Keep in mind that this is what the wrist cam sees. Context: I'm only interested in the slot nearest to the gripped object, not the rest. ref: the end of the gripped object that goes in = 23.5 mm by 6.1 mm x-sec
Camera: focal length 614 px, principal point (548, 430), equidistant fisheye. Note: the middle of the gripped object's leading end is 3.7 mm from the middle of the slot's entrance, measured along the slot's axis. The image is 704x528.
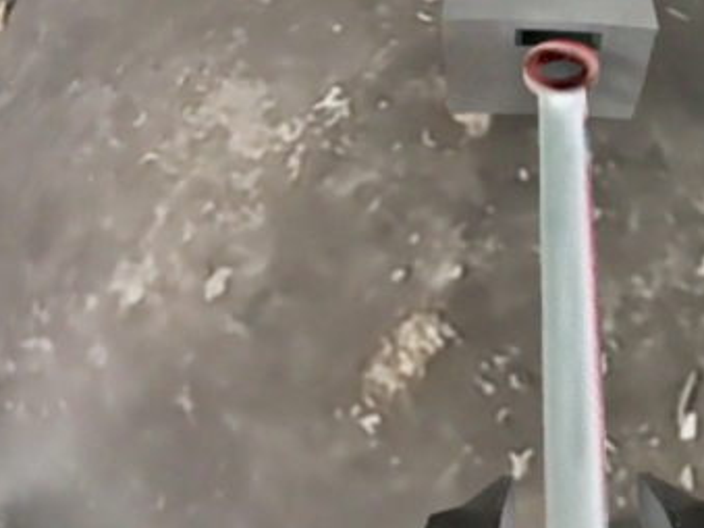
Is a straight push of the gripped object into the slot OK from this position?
No. Turn the gripped object 7.1 deg clockwise, as seen from its rear end. Then push it straight in.
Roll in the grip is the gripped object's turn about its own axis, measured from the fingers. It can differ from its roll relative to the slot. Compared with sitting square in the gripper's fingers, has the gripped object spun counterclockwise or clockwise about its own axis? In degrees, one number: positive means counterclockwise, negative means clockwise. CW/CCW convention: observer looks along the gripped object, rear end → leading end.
+2.2
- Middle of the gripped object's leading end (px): (559, 46)
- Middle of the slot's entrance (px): (558, 39)
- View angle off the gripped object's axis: 40.1 deg
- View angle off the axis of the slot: 39.0 deg
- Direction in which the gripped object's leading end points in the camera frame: [-0.02, -0.97, 0.25]
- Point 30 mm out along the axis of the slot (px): (561, 99)
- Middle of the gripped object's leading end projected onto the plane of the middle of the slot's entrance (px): (559, 39)
